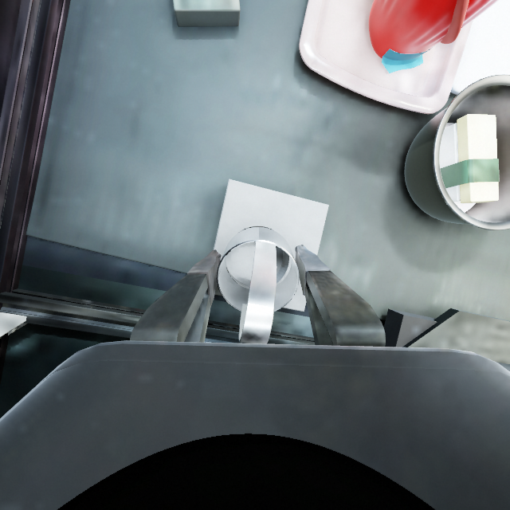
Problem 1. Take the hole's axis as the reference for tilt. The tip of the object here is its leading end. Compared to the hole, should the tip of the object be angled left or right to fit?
Left.
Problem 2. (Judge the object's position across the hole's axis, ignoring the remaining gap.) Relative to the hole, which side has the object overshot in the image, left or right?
Left
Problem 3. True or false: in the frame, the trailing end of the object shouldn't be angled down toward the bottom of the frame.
True
